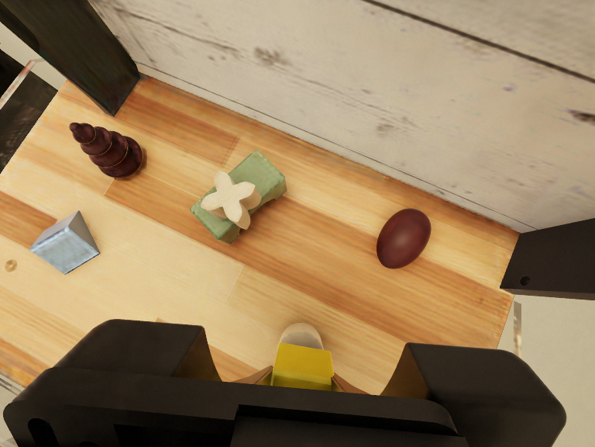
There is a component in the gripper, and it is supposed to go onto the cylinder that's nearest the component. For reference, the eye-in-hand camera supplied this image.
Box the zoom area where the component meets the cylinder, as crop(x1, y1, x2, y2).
crop(230, 297, 380, 447)
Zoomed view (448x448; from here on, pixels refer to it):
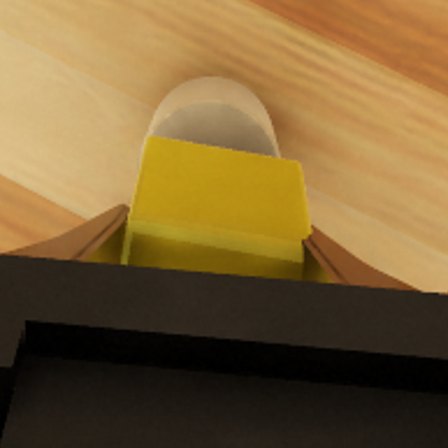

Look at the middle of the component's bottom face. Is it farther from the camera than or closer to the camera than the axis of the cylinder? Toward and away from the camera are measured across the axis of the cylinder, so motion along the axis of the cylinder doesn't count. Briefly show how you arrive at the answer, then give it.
Leading end at [211, 221], cylinder at [209, 177]
Gap along the axis ≈ 5.6 mm
Pushed straight on, it lands at [212, 211]
Its miss has a component of 34.2 px farther from the camera
Scale that way ≈ 5.55 px/mm
Offset = 34.2 / 5.55 = 6.2 mm
=> farther

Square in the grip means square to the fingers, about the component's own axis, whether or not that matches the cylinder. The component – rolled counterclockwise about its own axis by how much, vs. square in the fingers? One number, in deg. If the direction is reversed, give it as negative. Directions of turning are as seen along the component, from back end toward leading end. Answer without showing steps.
-6

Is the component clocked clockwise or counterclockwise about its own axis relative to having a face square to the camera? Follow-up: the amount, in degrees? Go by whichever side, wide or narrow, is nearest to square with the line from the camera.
clockwise, 7°

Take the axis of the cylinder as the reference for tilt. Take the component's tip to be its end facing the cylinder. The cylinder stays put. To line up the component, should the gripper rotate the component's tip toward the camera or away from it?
Rotate the tip 13° away from the camera.

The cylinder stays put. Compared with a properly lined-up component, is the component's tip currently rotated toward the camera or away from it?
The tip is rotated 13° toward the camera.

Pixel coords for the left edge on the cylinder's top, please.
[135, 172]

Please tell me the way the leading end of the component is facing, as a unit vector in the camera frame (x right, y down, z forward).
[0.04, -0.02, 1.00]

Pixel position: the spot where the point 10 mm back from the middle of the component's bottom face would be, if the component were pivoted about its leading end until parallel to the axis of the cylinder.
[211, 240]
